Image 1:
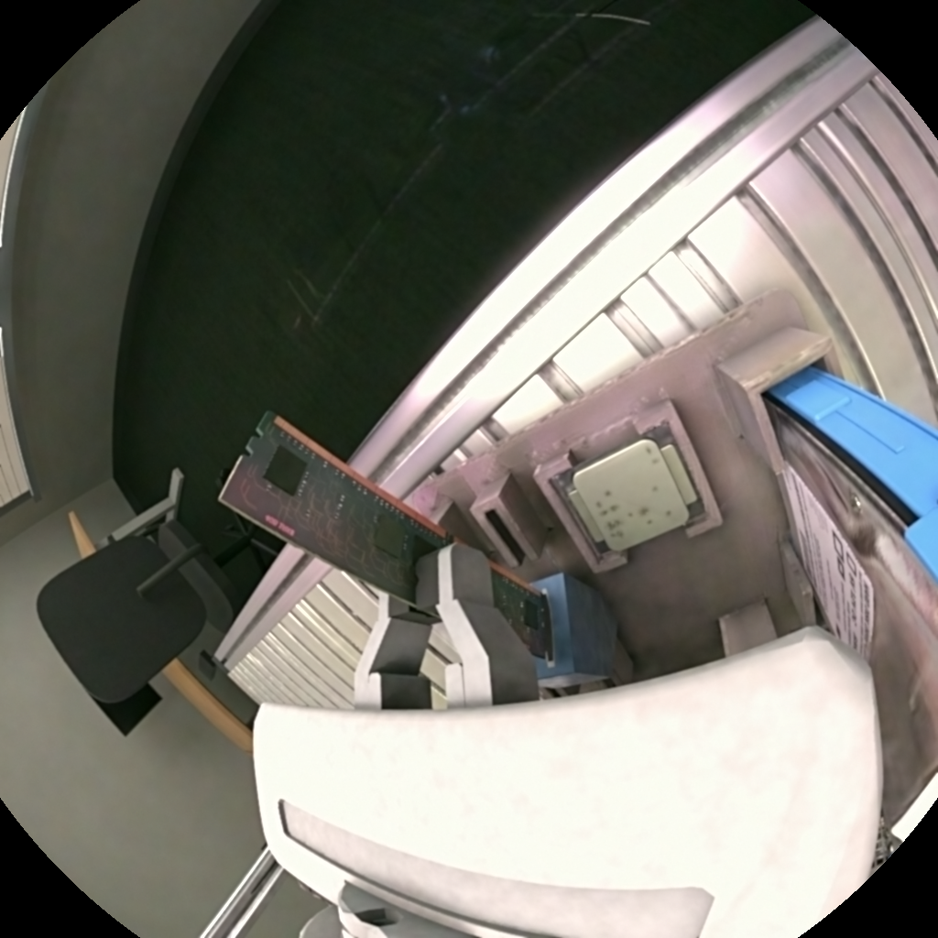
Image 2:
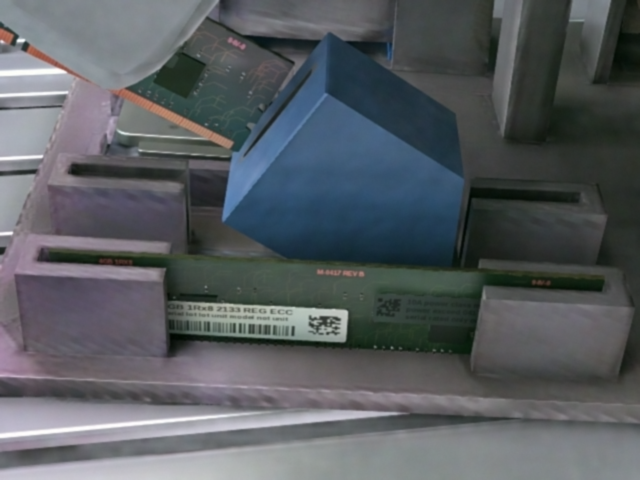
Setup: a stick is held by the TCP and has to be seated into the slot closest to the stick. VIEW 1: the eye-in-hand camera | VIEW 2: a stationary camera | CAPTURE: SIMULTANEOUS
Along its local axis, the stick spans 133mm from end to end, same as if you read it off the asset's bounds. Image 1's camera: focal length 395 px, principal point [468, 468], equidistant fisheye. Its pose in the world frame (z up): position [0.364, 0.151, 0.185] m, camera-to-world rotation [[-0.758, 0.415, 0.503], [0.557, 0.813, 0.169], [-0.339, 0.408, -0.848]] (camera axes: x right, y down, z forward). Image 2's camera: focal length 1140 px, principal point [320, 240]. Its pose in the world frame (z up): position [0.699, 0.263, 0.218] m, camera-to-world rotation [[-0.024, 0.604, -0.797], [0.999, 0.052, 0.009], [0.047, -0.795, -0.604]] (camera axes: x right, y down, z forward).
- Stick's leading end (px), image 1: [543, 625]
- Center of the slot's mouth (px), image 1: [547, 626]
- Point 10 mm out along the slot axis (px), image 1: [535, 622]
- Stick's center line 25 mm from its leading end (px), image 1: [509, 608]
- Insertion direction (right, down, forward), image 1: [0.65, 0.47, 0.60]
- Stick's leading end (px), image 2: [265, 109]
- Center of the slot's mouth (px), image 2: [276, 115]
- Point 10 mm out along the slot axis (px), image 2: [243, 95]
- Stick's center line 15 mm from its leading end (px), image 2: [213, 82]
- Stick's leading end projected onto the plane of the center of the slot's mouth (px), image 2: [276, 115]
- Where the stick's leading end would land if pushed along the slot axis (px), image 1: [547, 626]
